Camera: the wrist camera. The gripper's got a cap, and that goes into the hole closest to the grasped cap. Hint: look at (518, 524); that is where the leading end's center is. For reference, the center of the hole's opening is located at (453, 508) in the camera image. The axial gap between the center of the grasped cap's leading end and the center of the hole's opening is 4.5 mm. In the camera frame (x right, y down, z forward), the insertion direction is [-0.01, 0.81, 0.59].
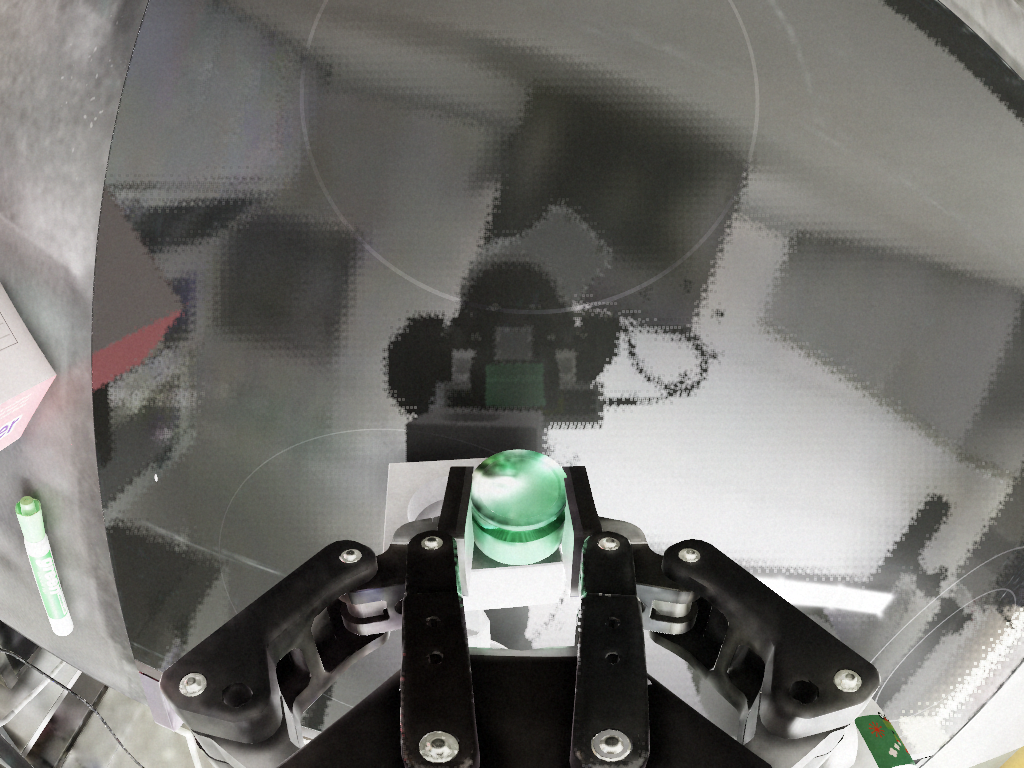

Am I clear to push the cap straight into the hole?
No. Swing the cap's rear end 3° farther from the camera, pivoting on its leading end. Shift the cap 21 mm left and 11 mm farther from the camera. Then push it straight in.
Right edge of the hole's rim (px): (500, 507)
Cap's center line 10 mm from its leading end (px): (518, 505)
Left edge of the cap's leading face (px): (470, 527)
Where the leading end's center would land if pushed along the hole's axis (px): (517, 533)
